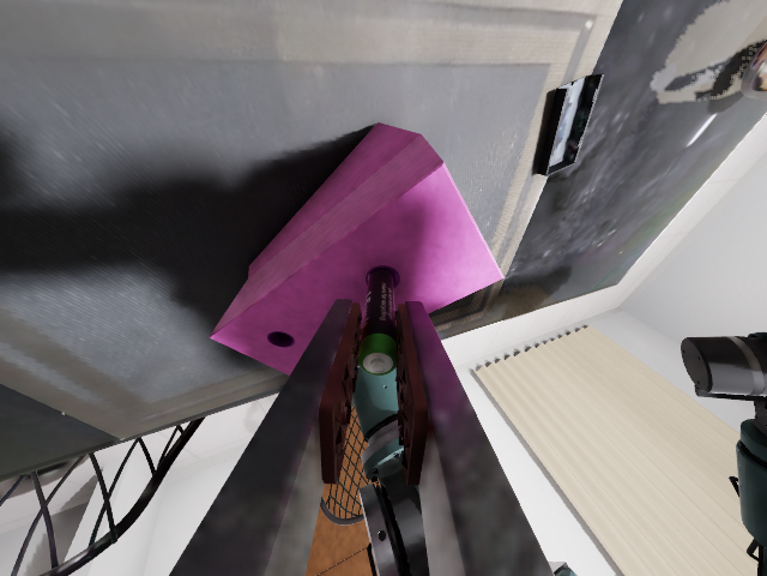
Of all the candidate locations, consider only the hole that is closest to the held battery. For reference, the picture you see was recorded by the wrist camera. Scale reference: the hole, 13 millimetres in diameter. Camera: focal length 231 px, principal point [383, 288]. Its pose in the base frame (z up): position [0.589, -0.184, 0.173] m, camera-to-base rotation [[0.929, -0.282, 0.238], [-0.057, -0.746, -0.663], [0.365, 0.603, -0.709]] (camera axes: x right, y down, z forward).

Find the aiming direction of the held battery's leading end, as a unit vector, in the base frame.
[0.36, -0.19, -0.92]

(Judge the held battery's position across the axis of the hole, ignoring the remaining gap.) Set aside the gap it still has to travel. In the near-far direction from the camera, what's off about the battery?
It's too near the camera.

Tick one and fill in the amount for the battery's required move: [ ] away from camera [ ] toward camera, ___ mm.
Away from camera, 1.7 mm

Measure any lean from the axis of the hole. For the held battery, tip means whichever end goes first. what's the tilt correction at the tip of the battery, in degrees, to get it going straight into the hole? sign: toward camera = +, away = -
+10.7°

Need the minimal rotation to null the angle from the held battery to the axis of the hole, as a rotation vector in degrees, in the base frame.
[10, 1, 4]

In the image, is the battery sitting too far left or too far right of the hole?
Left

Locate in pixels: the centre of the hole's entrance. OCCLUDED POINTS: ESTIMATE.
[382, 279]

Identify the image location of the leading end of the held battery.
[380, 280]

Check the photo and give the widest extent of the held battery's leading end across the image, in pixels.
25

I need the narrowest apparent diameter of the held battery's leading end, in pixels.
22

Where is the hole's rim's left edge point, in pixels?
[367, 279]

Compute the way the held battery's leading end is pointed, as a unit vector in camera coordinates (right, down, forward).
[0.01, -0.51, 0.86]

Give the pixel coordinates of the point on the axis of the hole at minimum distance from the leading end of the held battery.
[382, 283]
